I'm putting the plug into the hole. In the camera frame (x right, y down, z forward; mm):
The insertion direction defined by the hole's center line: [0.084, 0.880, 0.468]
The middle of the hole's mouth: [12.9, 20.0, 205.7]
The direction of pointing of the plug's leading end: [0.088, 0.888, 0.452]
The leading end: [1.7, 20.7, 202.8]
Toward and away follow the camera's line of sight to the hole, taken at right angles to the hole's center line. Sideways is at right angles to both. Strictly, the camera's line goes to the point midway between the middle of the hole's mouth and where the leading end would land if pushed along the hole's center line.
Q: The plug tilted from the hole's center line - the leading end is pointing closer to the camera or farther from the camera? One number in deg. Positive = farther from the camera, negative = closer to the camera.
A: -1

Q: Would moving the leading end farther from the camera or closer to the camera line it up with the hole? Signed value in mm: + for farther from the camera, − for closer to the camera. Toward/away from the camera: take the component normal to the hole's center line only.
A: +2.8

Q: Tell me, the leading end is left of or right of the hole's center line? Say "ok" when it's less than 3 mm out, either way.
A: left
